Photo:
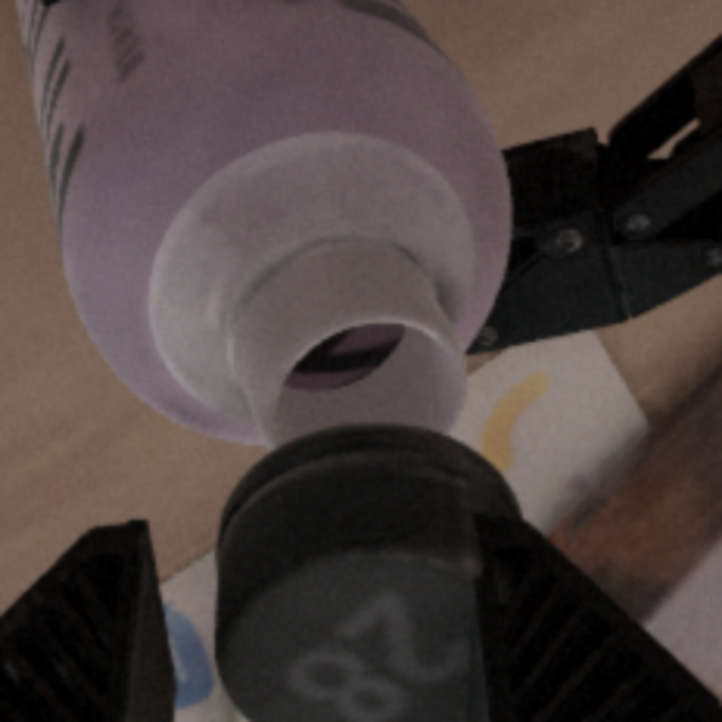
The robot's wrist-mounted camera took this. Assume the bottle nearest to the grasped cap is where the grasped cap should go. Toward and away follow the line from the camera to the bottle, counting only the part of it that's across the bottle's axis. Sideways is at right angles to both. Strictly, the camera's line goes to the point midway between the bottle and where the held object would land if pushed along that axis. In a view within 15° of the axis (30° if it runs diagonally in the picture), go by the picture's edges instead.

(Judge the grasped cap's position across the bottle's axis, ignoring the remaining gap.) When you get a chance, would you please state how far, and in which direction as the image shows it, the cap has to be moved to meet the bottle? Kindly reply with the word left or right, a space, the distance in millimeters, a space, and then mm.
right 5.6 mm

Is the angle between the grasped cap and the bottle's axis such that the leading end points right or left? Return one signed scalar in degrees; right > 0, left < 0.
+13

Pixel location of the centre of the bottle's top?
(367,404)

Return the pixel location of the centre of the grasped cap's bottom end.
(369,540)

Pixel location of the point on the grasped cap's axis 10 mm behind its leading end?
(373,611)

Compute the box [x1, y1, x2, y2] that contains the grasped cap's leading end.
[218, 418, 523, 645]

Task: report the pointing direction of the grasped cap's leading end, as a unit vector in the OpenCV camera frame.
[0.02, -0.65, 0.76]

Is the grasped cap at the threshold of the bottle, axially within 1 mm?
No

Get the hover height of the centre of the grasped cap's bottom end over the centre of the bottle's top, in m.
0.0221

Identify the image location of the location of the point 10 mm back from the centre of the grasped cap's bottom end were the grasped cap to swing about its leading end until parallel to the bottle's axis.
(397,608)

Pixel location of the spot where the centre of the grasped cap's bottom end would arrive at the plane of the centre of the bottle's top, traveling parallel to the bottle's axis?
(318,416)
